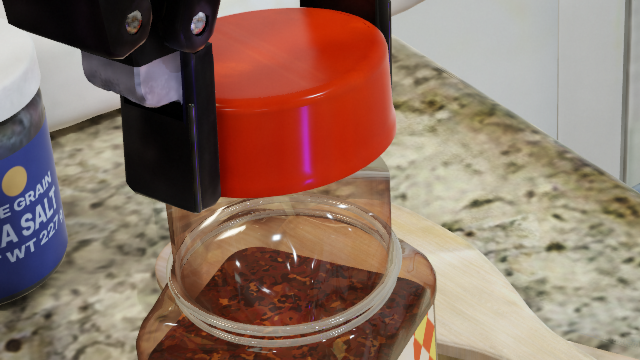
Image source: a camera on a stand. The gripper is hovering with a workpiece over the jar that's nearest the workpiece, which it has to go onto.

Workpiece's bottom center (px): (272, 141)
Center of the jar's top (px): (277, 184)
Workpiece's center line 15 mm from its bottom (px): (264, 80)
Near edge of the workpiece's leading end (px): (277, 197)
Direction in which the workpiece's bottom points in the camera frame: [0.10, 0.89, 0.44]
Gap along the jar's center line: 6 mm
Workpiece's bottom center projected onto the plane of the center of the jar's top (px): (274, 165)
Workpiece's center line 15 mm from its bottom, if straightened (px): (266, 83)
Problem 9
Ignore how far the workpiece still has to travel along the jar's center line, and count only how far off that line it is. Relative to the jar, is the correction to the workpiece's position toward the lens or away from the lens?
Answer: Toward the lens
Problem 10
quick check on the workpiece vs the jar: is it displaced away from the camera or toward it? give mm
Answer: away from the camera, 8 mm
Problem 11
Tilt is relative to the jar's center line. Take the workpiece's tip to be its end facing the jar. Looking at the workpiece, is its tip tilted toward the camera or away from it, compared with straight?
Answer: toward
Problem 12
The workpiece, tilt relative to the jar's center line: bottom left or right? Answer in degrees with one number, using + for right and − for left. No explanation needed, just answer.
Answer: 1.2
